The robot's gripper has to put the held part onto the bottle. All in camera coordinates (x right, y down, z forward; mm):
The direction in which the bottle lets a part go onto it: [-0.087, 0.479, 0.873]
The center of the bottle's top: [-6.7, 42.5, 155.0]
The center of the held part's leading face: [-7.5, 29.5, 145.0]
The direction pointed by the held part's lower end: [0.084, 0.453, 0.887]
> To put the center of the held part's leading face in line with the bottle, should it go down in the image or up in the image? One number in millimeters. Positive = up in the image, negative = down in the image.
-6.6
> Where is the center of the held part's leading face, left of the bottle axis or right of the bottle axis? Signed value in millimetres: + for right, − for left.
-2.1
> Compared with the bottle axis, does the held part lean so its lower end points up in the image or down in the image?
up
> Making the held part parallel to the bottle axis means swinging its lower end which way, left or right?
left
